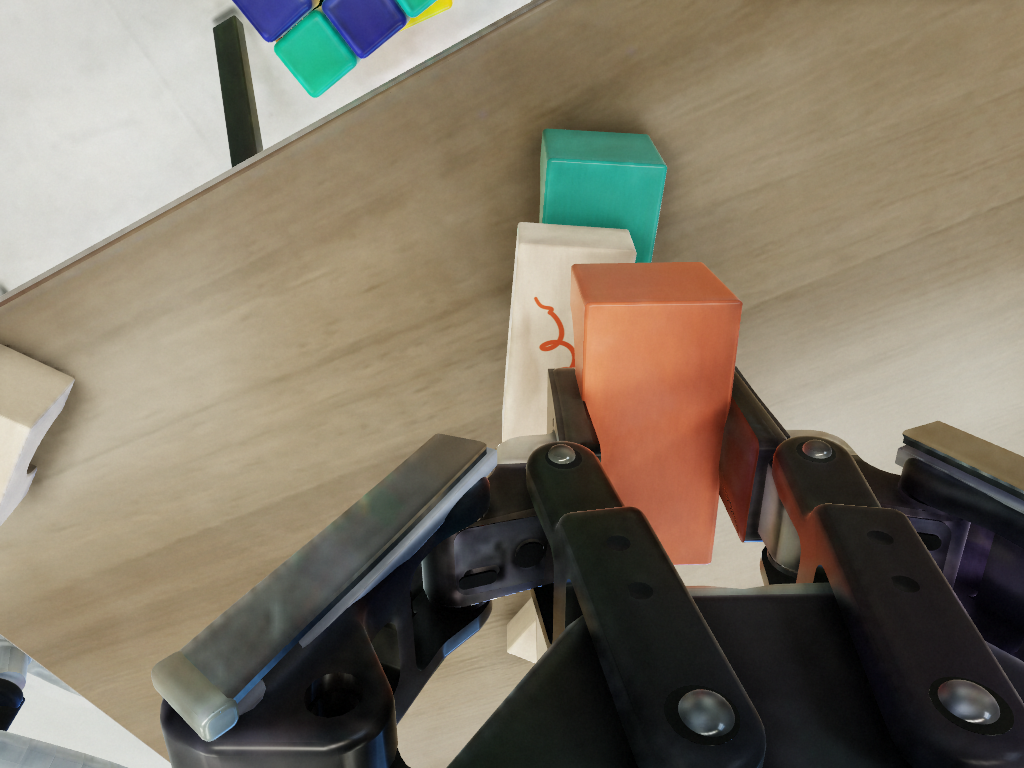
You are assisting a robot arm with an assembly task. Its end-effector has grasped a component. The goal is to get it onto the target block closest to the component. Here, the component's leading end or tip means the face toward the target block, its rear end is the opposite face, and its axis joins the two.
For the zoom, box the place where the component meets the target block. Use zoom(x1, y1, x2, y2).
zoom(400, 110, 830, 540)
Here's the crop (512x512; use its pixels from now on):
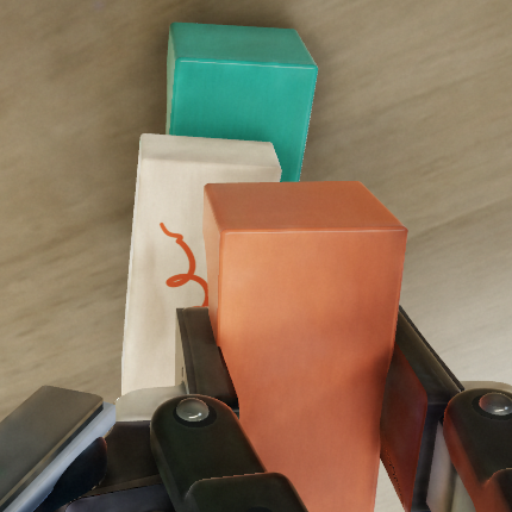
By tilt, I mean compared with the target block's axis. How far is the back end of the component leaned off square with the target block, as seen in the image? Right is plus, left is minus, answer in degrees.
3°
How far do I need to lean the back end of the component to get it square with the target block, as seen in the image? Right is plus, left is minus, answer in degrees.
-3°
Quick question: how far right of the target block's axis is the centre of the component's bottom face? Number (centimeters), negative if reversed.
1.47
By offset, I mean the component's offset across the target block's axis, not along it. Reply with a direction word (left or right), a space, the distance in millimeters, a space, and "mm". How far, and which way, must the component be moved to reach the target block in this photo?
left 14.7 mm
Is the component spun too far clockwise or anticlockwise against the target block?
anticlockwise
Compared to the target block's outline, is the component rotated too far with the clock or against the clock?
against
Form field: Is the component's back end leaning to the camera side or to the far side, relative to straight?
The back end leans 9° to the camera side.
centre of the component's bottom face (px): (273, 328)
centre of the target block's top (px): (195, 293)
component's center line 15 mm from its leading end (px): (287, 360)
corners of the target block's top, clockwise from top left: (139, 157), (284, 167), (241, 407), (119, 399)
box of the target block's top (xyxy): [119, 157, 284, 407]
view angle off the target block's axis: 31 deg
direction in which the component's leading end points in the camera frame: [-0.02, -0.40, 0.92]
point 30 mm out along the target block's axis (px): (205, 374)
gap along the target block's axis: 1.79 cm
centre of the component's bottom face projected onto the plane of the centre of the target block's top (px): (262, 283)
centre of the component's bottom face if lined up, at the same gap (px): (200, 339)
